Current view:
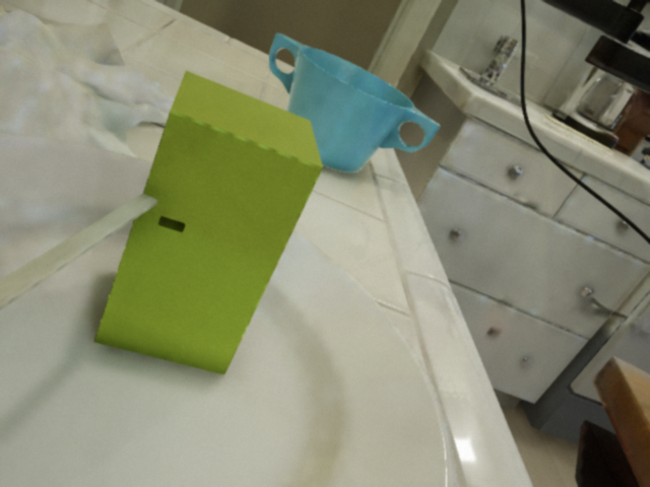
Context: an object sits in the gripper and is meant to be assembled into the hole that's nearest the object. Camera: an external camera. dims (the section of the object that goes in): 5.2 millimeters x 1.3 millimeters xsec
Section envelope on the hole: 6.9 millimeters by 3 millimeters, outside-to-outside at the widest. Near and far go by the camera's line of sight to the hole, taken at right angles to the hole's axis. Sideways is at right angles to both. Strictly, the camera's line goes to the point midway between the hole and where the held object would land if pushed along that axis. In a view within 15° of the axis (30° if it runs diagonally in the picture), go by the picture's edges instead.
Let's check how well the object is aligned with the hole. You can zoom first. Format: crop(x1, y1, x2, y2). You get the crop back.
crop(90, 120, 230, 260)
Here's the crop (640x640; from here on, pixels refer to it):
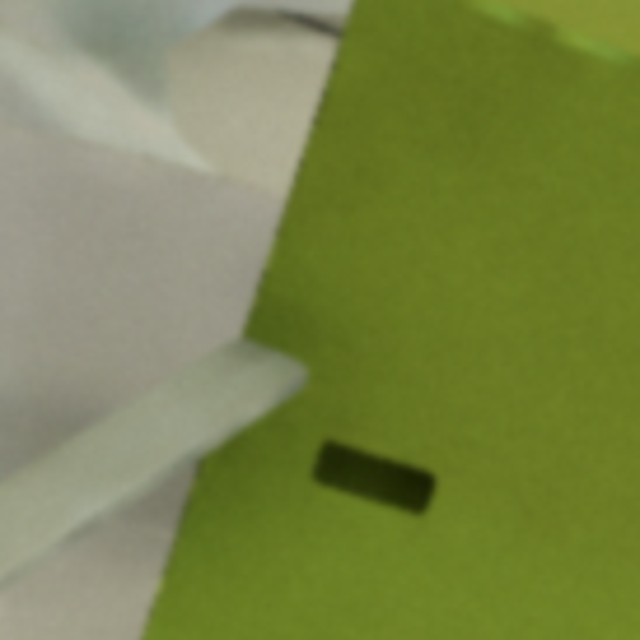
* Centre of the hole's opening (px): (374,478)
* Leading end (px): (273,360)
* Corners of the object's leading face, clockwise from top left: (236,334), (314,367), (309,386), (232,353)
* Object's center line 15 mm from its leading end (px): (137,444)
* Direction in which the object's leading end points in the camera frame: [0.19, -0.36, 0.91]
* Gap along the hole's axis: 1.3 mm
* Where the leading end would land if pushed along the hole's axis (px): (276,350)
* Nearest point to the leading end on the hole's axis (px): (371,488)

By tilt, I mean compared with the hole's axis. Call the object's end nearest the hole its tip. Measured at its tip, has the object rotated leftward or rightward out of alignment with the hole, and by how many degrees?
Rightward, 19°

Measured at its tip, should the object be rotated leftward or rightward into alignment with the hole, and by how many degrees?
Leftward, 19°

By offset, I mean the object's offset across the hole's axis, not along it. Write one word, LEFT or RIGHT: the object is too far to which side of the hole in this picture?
LEFT

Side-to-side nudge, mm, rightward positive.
7.3 mm

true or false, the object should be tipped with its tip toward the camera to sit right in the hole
true

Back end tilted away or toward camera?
toward

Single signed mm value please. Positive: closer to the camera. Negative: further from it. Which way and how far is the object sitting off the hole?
6.4

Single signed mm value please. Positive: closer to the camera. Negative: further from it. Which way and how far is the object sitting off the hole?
6.4
